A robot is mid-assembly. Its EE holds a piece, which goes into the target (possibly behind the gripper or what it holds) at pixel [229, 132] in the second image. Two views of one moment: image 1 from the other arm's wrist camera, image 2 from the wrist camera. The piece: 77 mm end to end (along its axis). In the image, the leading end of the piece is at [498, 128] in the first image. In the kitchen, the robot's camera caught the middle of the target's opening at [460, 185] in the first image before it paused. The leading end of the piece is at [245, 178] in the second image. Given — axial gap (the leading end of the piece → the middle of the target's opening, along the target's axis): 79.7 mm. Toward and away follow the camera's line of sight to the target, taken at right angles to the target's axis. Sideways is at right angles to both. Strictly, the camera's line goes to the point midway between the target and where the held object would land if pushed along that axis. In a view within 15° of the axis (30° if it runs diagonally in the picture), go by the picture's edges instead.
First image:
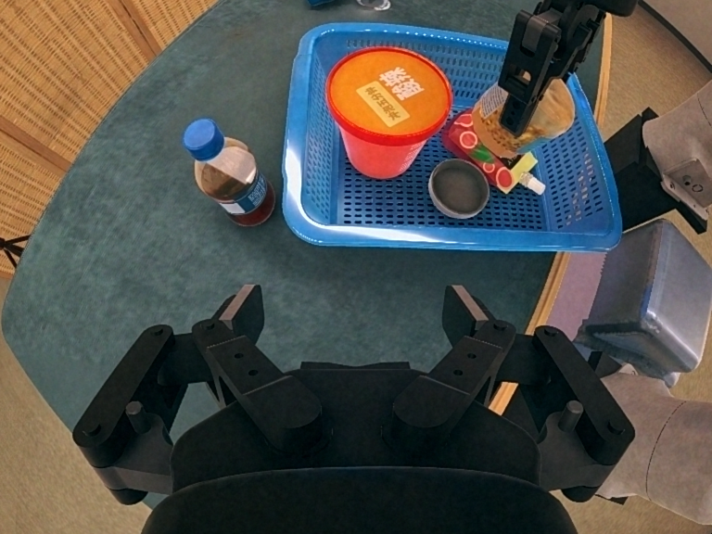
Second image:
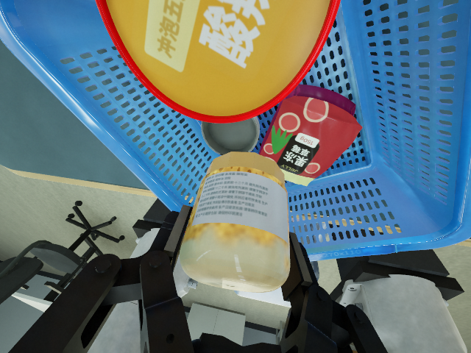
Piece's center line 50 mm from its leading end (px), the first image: [532, 104]
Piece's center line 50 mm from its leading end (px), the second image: [236, 238]
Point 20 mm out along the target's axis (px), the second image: [225, 140]
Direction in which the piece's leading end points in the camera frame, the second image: [0.14, -0.79, 0.60]
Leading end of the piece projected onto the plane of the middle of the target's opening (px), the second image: [255, 136]
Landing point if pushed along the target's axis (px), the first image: [472, 166]
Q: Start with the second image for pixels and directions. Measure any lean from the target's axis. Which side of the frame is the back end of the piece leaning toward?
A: Right
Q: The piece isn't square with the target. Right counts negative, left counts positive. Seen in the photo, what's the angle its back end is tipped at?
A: -7°
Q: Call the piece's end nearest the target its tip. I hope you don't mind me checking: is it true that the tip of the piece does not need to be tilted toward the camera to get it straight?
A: Yes
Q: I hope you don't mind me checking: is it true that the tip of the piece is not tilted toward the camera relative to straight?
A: No
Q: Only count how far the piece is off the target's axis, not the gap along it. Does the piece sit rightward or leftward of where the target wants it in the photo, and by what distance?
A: Rightward, 30 mm
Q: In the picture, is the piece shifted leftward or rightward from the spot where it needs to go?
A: It's shifted rightward.
